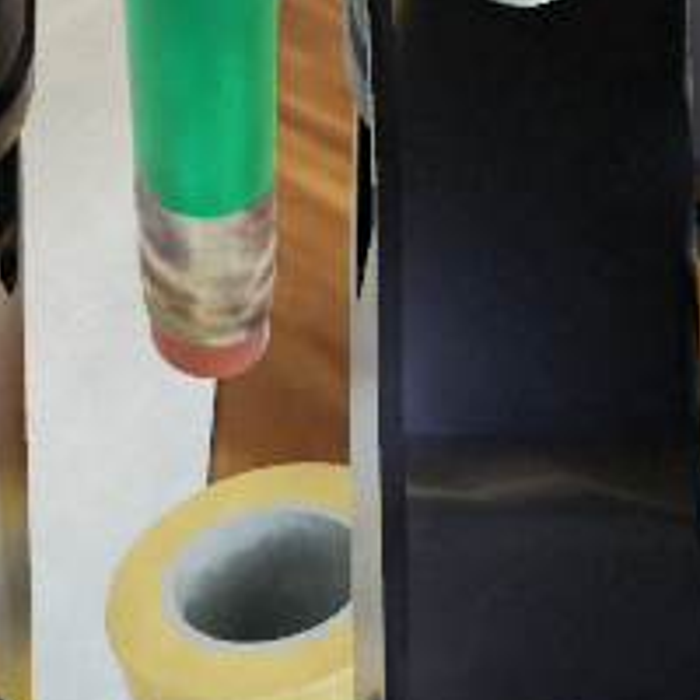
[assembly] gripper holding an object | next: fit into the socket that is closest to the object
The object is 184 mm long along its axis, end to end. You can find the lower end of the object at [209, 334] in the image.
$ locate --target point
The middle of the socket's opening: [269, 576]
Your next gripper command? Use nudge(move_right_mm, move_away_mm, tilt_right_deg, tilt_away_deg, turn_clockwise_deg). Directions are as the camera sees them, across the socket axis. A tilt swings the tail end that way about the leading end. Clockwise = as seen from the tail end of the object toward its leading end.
nudge(-1.2, -1.4, -6, 27, 0)
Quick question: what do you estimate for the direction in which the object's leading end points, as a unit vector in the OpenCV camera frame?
[-0.06, 0.50, 0.87]
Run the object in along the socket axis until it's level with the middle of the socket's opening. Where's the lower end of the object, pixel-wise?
[280, 559]
